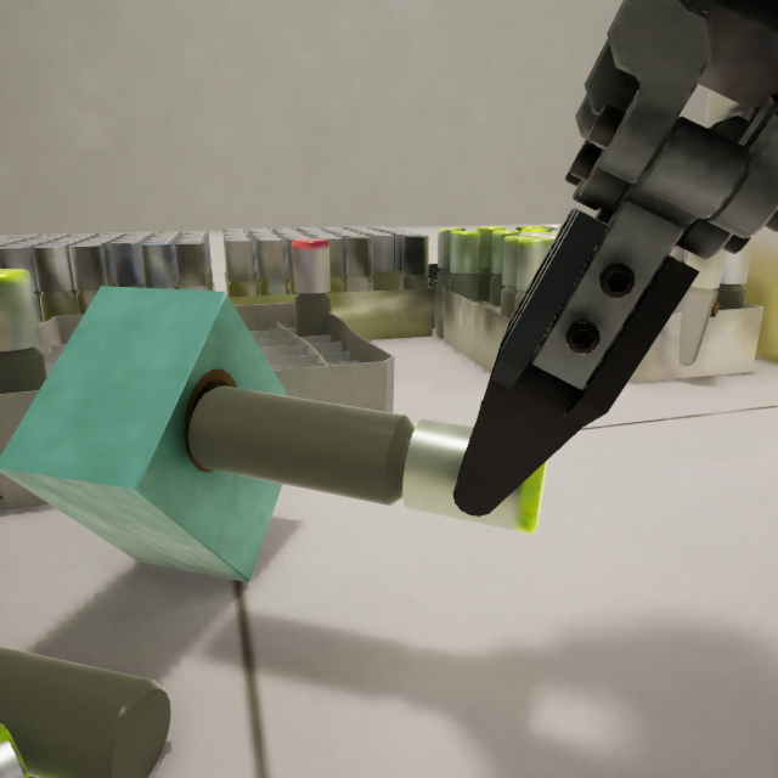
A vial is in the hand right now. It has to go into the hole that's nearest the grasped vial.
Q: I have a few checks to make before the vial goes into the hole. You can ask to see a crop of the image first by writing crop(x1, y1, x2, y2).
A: crop(0, 160, 480, 640)
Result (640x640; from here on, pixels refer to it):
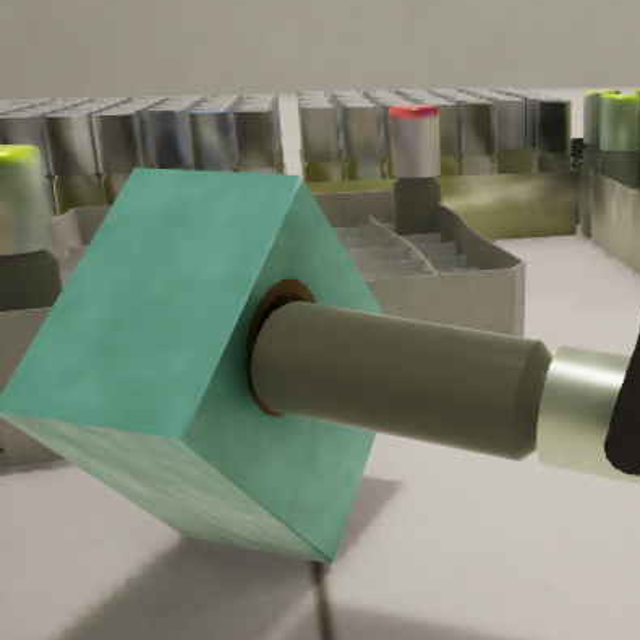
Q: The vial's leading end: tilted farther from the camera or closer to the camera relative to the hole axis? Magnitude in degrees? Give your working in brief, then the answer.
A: If it were straight, the vial would be seen about 58° from end-on
It's seen about 59° from end-on
Its tail end leans 59 - 58 = 1° farther from the camera, so its leading end points closer to the camera
Answer: Closer, 1°
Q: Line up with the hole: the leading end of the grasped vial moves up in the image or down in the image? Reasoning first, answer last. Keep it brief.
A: Leading end at (280, 354), hole at (286, 347)
Gap along the axis ≈ 2.2 mm
Pushed straight in, it lands at (269, 353)
Its miss has a component of 7.9 px down in the image
Scale that way ≈ 5.53 px/mm
Offset = 7.9 / 5.53 = 1.4 mm
Answer: Up
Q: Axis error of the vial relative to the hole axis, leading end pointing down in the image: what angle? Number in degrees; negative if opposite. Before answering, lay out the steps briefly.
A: Leading end at (280, 354)
50 mm back along its center line: (549, 404)
If it were straight, that would be at (550, 385)
The difference has a component of 18.8 px down in the image
At about 6.22 px/mm, that's 18.8 / 6.22 = 3.0 mm
Its tail end leans asin(3.0 / 50) = 3° that way, so its leading end points up in the image
Answer: -3
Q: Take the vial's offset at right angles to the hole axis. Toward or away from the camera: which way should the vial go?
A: Away from the camera
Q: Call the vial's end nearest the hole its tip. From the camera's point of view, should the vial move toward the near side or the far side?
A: Toward the far side.
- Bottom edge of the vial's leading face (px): (270, 409)
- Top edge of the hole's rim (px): (293, 292)
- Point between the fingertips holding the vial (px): (627, 447)
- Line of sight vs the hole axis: 59°
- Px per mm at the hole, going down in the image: 5.4
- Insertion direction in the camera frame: [-0.95, -0.08, 0.29]
